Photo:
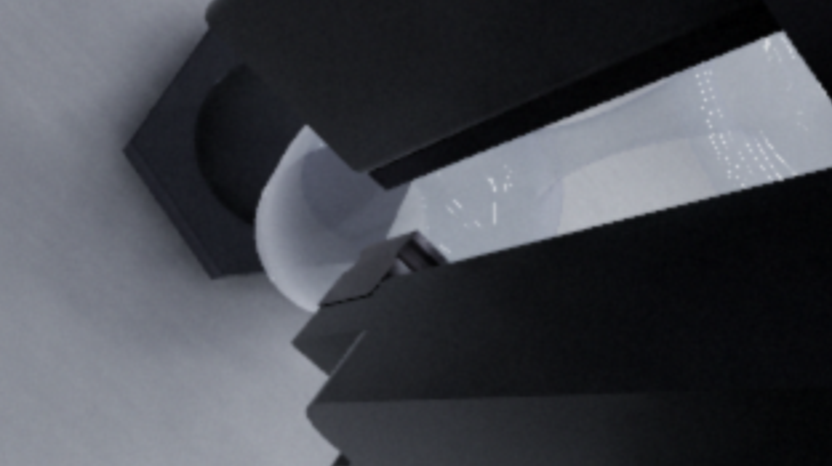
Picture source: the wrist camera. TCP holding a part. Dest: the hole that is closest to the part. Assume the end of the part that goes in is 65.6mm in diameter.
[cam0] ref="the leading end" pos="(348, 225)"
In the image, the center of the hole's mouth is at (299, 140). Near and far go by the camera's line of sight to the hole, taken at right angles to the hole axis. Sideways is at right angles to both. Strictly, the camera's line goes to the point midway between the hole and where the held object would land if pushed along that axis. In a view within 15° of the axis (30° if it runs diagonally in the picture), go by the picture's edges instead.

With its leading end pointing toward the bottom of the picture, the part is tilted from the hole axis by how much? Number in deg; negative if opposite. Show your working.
Leading end at (348, 225)
50 mm back along its center line: (412, 203)
If it were straight, that would be at (411, 203)
The difference has a component of 1.2 px toward the bottom of the picture
At about 3.26 px/mm, that's 1.2 / 3.26 = 0.4 mm
Its back end leans asin(0.4 / 50) = 0° that way
Final answer: 0
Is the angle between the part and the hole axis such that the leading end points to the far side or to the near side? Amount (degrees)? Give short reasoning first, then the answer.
If it were straight, the part would be seen about 22° from end-on
It's seen about 23° from end-on
Its back end leans 23 - 22 = 1° to the far side, so its leading end points to the near side
Final answer: near side, 1°
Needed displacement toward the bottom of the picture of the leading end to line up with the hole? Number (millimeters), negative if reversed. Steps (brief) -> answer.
Leading end at (348, 225), hole at (299, 140)
Gap along the axis ≈ 4.4 mm
Pushed straight in, it lands at (343, 227)
Its miss has a component of 97.1 px toward the bottom of the picture
Scale that way ≈ 2.8 px/mm
Offset = 97.1 / 2.8 = 34.7 mm
Final answer: -34.7
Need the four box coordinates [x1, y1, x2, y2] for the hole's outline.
[194, 52, 389, 235]
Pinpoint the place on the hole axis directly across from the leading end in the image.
(304, 137)
